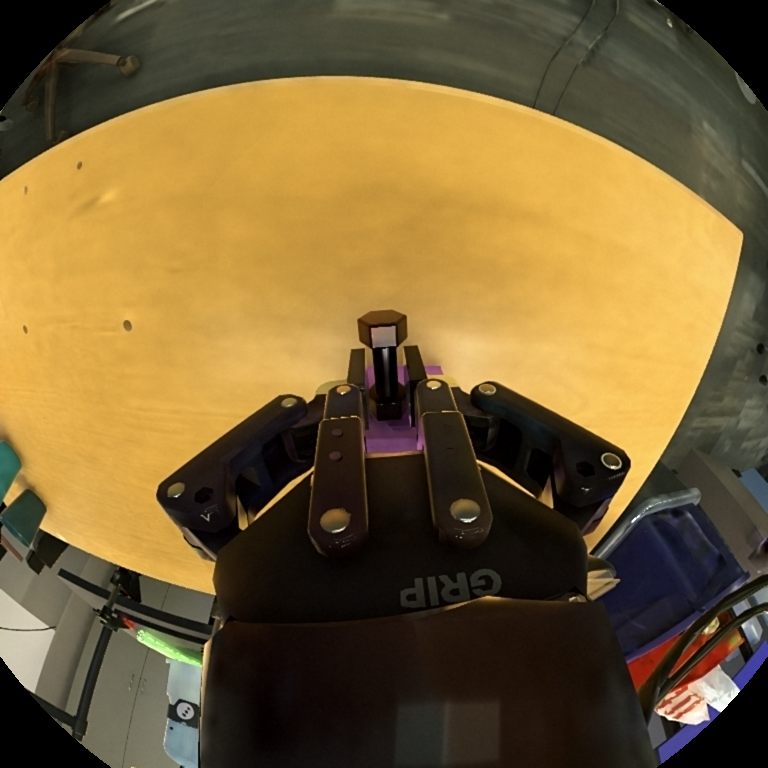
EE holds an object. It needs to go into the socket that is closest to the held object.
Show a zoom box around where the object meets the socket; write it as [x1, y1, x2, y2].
[290, 270, 500, 480]
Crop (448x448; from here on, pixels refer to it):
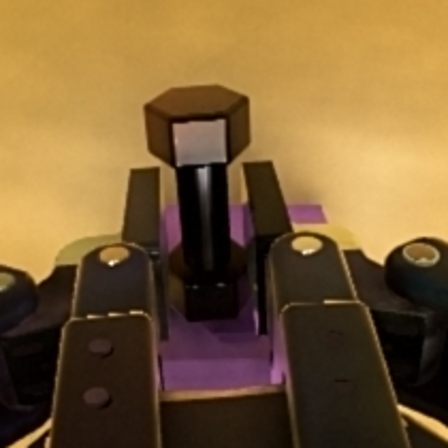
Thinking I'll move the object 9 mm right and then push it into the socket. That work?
Not yet. Swing the object's tail end 4° right, pivoting on its leading end. Then make that move, and guide it straight in.
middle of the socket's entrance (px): (247, 309)
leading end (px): (210, 299)
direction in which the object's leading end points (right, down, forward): [0.06, 0.85, 0.52]
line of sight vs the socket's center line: 55°
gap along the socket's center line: 1 mm
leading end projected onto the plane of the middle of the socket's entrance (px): (210, 304)
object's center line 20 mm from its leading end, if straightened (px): (212, 224)
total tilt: 5°
